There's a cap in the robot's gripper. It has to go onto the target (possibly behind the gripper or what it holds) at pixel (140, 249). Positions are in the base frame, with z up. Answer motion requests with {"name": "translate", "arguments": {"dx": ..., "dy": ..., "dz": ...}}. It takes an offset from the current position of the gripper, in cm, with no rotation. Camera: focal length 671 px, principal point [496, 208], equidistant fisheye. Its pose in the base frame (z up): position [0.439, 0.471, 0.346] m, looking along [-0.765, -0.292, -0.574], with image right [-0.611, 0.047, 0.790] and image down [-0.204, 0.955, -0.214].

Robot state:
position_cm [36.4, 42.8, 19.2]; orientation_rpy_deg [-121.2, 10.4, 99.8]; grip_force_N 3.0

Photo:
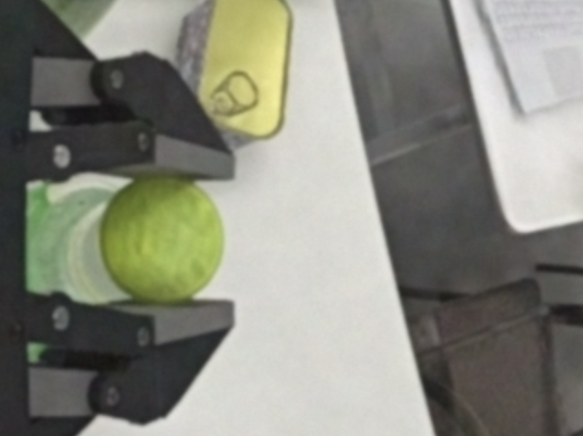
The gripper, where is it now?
[36.4, 42.8, 19.2]
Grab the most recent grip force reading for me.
3.0 N
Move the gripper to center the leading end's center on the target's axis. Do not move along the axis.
{"name": "translate", "arguments": {"dx": 0.0, "dy": 0.0, "dz": 0.0}}
